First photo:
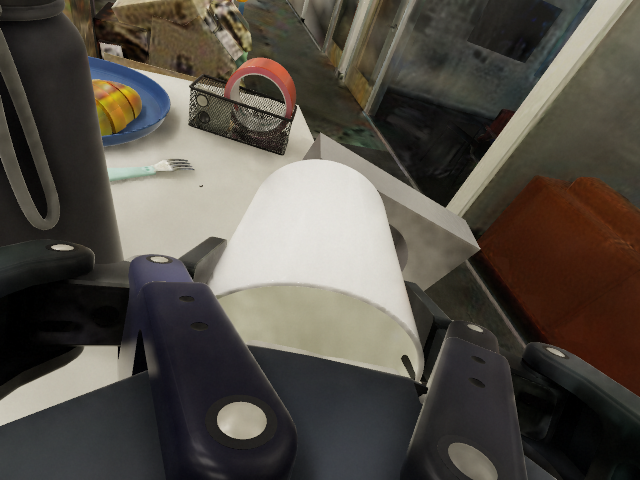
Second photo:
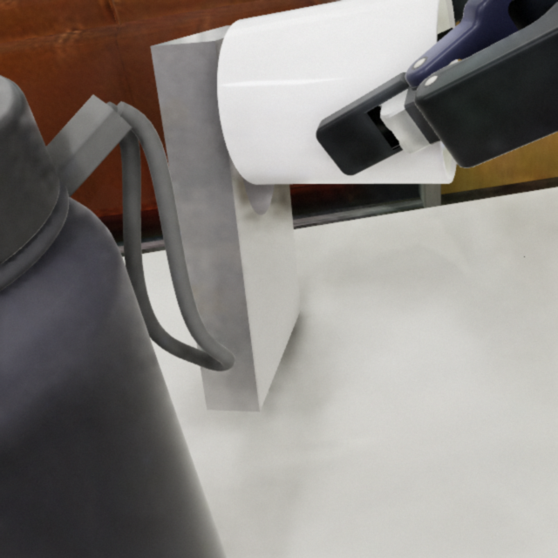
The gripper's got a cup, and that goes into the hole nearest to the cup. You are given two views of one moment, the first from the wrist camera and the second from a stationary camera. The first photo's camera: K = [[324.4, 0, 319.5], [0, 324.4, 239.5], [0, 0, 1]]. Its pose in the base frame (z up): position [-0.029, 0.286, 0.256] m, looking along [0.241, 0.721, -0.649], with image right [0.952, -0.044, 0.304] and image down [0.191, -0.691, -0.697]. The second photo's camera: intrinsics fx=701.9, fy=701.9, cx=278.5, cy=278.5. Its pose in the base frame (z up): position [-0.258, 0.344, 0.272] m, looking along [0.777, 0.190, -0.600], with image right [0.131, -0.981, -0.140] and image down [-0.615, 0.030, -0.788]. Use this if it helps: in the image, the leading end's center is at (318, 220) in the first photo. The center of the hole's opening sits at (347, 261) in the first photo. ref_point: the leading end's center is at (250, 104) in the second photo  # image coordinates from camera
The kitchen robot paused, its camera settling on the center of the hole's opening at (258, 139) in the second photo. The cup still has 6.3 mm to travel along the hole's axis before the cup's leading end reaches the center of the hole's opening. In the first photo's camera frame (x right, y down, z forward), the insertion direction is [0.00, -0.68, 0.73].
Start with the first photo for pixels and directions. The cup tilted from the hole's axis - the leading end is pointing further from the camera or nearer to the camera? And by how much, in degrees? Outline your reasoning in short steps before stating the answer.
Leading end at (318, 220)
50 mm back along its center line: (308, 295)
If it were straight, that would be at (318, 304)
The difference has a component of 8.6 px nearer to the camera
At about 1.61 px/mm, that's 8.6 / 1.61 = 5.3 mm
Its rear end leans asin(5.3 / 50) = 6° that way, so its leading end points further from the camera
Answer: 6° further
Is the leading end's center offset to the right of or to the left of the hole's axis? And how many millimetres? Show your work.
Leading end at (318, 220), hole at (347, 261)
Gap along the axis ≈ 6.3 mm
Pushed straight in, it lands at (318, 213)
Its miss has a component of 25.9 px to the left
Scale that way ≈ 1.83 px/mm
Offset = 25.9 / 1.83 = 14.2 mm
Answer: 14.2 mm left
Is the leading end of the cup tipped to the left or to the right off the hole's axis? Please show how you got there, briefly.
Leading end at (318, 220)
50 mm back along its center line: (308, 295)
If it were straight, that would be at (318, 304)
The difference has a component of 8.6 px to the left
At about 2.64 px/mm, that's 8.6 / 2.64 = 3.3 mm
Its rear end leans asin(3.3 / 50) = 4° that way, so its leading end points to the right
Answer: right
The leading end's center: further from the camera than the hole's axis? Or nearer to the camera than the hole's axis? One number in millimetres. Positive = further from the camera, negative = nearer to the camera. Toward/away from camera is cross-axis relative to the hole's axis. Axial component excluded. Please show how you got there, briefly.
The first photo: leading end at (318, 220), hole at (347, 261)
The second photo: leading end at (250, 104), hole at (258, 139)
Let g be the gap along the axis, d the offset away from the first photo's camera, and s the offset to the right in the first photo
s ≈ -14.2 mm
In the first photo it looks -21.0 mm out along the axis: 0.73 g + 0.68 d + 0.03 s = -21.0
In the second photo it looks -2.9 mm out along the axis: 0.97 g + 0.18 d + 0.16 s = -2.9
Solving: g = 6.2 mm, d = -36.9 mm
Answer: -36.9
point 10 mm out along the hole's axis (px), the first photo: (348, 274)
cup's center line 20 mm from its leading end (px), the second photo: (296, 99)
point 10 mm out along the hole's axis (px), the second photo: (279, 138)
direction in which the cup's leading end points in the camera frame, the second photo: [-0.94, 0.00, 0.34]
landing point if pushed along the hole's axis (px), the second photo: (235, 105)
